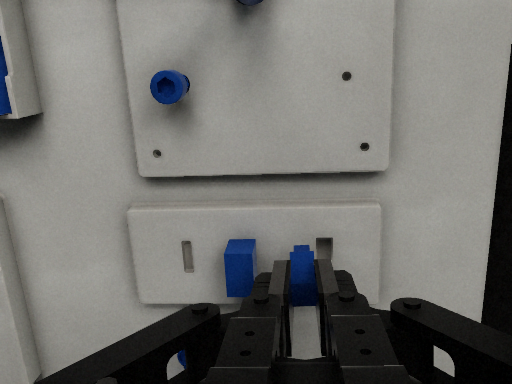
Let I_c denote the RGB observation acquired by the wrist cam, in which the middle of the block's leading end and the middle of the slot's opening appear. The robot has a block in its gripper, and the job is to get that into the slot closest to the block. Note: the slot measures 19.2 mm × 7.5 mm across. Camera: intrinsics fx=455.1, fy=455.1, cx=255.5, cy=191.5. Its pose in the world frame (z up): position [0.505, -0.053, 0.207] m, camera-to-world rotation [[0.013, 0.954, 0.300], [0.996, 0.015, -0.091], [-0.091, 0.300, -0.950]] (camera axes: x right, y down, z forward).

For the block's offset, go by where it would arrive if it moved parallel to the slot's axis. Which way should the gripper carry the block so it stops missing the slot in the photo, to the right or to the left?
It should carry it to the right.
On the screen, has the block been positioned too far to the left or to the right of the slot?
It has been positioned too far to the left.
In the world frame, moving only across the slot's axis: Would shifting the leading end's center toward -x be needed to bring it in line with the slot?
No
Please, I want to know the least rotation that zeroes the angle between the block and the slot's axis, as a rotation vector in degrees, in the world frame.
[1, 1, 0]
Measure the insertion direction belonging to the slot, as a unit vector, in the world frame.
[0.00, 0.00, -1.00]
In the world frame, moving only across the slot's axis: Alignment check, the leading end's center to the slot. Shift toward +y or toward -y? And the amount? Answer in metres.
0.0103 m +y
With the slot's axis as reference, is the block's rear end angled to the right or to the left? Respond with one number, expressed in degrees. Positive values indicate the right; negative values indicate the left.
1
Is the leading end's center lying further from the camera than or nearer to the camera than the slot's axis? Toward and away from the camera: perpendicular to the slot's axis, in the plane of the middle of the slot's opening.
Nearer
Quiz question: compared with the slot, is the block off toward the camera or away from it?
Toward it
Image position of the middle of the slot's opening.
x=324, y=257
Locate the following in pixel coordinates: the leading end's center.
x=302, y=264
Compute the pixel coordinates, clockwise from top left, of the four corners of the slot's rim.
x=316, y=238, x=332, y=237, x=333, y=275, x=317, y=276
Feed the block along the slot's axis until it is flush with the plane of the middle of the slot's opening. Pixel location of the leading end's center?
x=302, y=251
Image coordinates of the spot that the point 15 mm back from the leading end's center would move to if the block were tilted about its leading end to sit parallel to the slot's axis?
x=302, y=281
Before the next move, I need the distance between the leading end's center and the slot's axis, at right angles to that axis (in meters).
0.0107
